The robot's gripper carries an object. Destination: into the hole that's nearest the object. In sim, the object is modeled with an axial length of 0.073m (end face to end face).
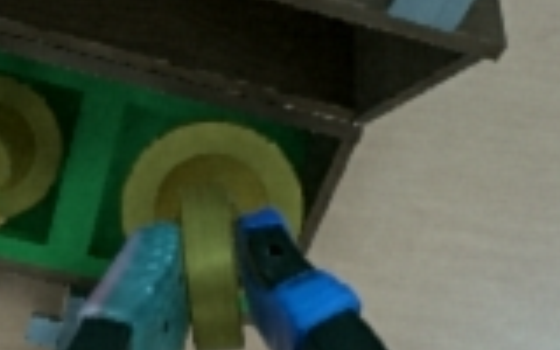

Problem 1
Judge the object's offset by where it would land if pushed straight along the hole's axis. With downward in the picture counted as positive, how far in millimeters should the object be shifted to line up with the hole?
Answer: +4.6 mm
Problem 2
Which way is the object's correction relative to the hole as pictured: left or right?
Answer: Left
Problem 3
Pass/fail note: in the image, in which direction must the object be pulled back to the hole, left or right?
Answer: Left
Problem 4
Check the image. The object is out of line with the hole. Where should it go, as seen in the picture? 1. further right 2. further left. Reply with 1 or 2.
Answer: 2
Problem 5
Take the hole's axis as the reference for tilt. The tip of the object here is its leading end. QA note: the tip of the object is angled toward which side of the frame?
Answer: Right
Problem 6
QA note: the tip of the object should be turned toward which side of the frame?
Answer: Left
